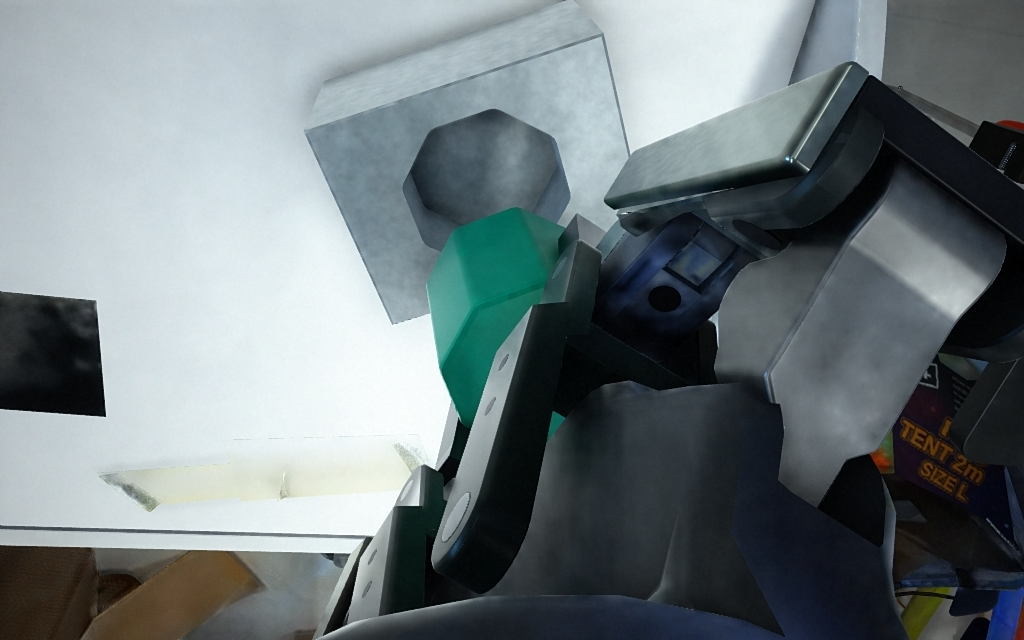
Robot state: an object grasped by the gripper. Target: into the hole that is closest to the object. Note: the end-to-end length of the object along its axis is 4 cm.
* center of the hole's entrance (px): (488, 193)
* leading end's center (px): (509, 283)
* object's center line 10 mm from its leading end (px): (515, 302)
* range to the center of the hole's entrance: 20.1 cm
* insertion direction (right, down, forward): [-0.10, -0.52, 0.85]
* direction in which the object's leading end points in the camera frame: [-0.17, -0.48, 0.86]
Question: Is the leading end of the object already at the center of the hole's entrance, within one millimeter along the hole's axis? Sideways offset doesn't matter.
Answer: no
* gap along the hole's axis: 16 mm
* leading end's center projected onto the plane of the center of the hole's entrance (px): (503, 254)
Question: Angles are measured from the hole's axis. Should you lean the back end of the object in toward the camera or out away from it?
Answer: away
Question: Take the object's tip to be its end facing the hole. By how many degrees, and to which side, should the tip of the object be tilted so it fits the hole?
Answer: 4.4° to the right
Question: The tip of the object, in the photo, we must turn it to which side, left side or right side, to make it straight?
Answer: right
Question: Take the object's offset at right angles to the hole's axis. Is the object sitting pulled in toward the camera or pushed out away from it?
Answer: Pushed out away from the camera, 18 mm.
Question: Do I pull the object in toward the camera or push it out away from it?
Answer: Pull it in toward the camera, 18 mm.
